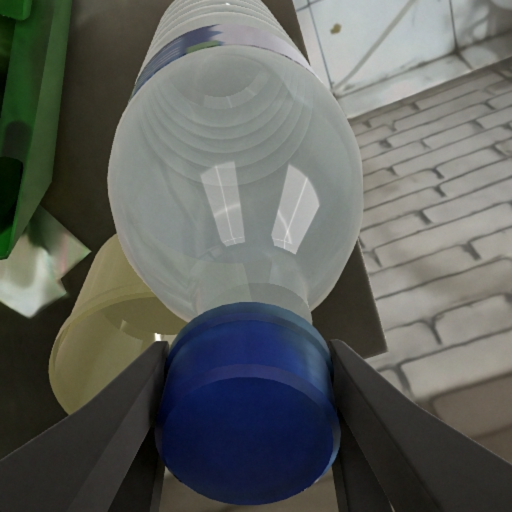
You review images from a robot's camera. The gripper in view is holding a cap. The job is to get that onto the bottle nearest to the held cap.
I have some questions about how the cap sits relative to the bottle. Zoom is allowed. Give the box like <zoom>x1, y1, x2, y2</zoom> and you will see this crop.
<zoom>120, 250, 380, 510</zoom>
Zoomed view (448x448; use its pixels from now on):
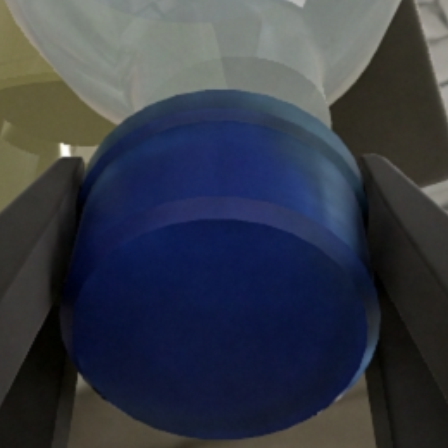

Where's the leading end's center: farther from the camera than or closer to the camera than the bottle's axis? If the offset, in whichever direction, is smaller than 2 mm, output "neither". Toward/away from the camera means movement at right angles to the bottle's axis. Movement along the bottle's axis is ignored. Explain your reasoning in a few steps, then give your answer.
Leading end at x=222, y=213, bottle at x=234, y=136
Gap along the axis ≈ 11.1 mm
Pushed straight on, it lands at x=216, y=153
Its miss has a component of 14.2 px farther from the camera
Scale that way ≈ 5.71 px/mm
Offset = 14.2 / 5.71 = 2.5 mm
So: farther

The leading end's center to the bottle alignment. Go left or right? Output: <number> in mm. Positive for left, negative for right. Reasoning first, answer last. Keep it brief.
Leading end at x=222, y=213, bottle at x=234, y=136
Gap along the axis ≈ 11.1 mm
Pushed straight on, it lands at x=216, y=153
Its miss has a component of 19.3 px left
Scale that way ≈ 7.55 px/mm
Offset = 19.3 / 7.55 = 2.6 mm
So: -2.6

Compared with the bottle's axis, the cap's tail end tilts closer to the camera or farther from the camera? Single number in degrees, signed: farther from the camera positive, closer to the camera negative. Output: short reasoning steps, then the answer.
If it were straight, the cap would be seen about 46° from end-on
It's seen about 38° from end-on
Its tail end leans 46 - 38 = 8° closer to the camera, so its leading end points farther from the camera
So: -8

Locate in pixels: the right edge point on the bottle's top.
x=332, y=124

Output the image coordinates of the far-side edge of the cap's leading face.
x=235, y=322

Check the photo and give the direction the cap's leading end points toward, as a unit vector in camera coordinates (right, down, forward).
[0.01, -0.43, 0.90]

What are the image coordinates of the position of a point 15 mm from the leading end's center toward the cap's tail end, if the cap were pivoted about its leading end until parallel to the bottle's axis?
x=233, y=314
